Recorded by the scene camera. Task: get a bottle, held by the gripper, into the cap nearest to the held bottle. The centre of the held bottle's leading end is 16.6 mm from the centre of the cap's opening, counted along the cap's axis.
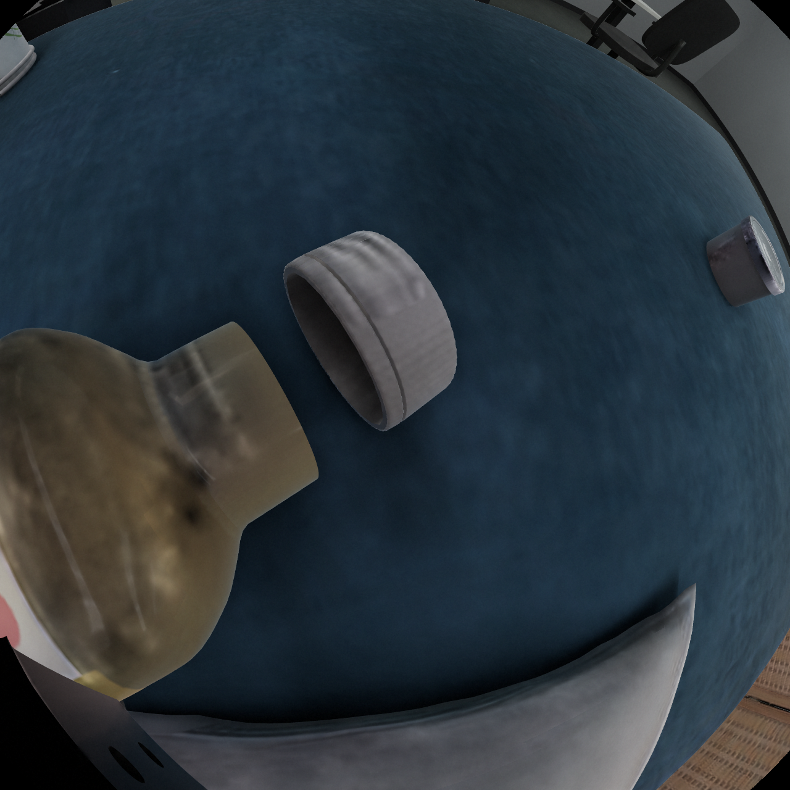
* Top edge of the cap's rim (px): (286, 277)
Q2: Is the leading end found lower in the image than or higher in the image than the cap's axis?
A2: Lower
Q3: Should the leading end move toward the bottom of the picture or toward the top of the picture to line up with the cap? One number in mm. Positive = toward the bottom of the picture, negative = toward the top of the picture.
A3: -2.3
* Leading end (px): (269, 403)
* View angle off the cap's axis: 78°
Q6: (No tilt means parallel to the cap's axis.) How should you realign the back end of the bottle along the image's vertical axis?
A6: Tilt it down
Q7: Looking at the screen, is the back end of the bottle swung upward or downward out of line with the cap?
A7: upward
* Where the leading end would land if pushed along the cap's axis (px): (338, 359)
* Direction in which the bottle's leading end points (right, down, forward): [0.76, -0.47, 0.45]
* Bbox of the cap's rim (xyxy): [286, 272, 383, 424]
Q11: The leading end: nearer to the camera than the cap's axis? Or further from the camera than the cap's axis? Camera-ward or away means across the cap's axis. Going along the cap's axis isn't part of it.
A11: Nearer
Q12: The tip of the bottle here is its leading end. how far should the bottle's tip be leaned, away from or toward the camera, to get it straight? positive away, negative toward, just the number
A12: -10°
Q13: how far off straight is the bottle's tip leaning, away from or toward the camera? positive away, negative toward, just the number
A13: +10°
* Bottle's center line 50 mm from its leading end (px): (65, 528)
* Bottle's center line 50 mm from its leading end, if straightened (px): (88, 530)
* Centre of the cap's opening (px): (330, 351)
